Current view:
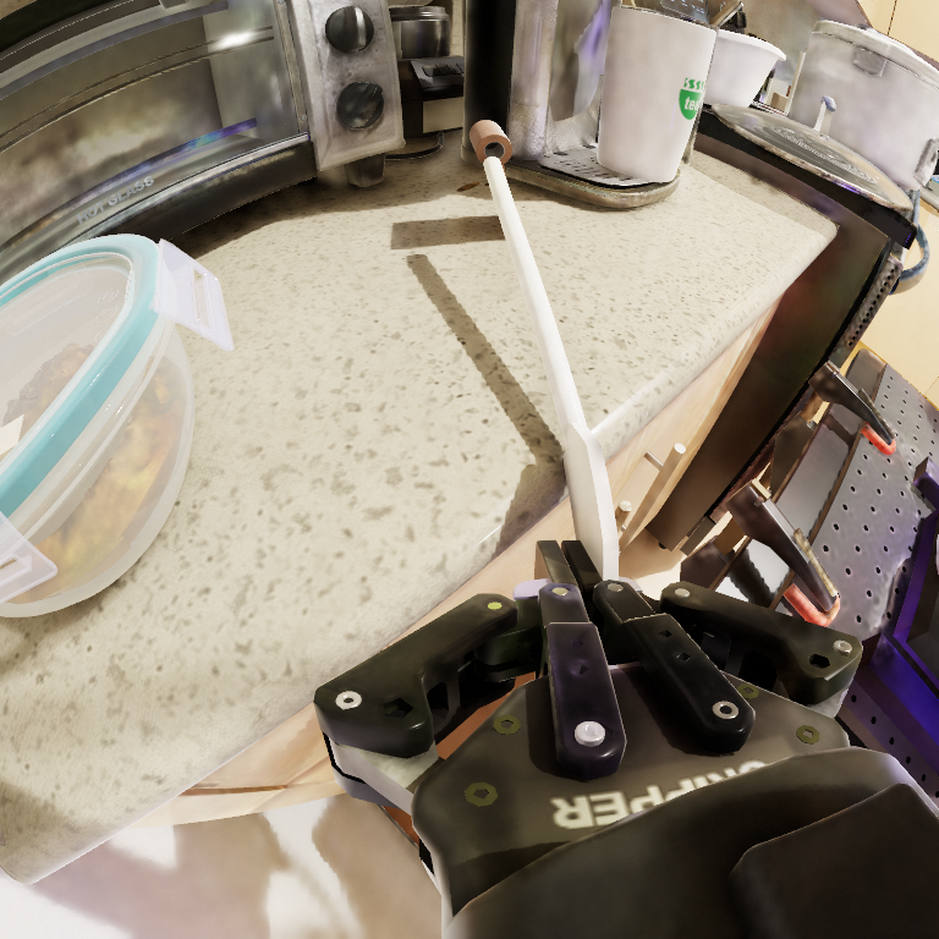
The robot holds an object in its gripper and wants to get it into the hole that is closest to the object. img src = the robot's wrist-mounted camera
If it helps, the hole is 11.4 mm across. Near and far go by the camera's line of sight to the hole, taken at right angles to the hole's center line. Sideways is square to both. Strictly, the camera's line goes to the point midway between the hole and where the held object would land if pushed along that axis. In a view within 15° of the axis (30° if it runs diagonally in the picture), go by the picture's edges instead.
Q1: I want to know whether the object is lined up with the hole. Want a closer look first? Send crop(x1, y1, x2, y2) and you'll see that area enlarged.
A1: crop(430, 80, 560, 210)
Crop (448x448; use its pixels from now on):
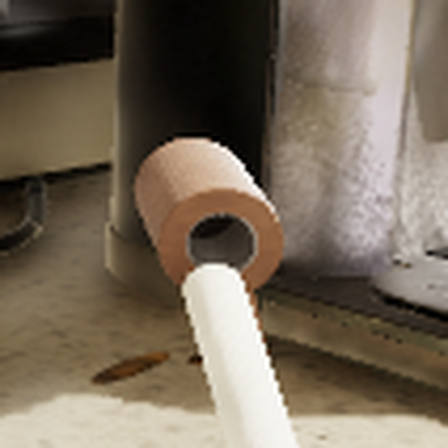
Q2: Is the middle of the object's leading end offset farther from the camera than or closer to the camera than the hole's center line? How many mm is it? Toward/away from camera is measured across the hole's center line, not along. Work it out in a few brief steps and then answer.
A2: Leading end at (211, 283), hole at (221, 244)
Gap along the axis ≈ 10.0 mm
Pushed straight in, it lands at (203, 266)
Its miss has a component of 13.0 px farther from the camera
Scale that way ≈ 5.2 px/mm
Offset = 13.0 / 5.2 = 2.5 mm
Answer: farther, 2.5 mm
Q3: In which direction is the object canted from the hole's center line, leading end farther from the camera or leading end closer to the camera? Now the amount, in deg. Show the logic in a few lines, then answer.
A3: If it were straight, the object would be seen about 20° from end-on
It's seen about 36° from end-on
Its rear end leans 36 - 20 = 16° farther from the camera, so its leading end points closer to the camera
Answer: closer, 16°
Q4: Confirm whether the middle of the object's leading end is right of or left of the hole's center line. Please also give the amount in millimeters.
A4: left, 4.7 mm
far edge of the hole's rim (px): (235, 270)
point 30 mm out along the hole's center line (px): (249, 295)
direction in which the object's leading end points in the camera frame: [-0.12, -0.94, 0.31]
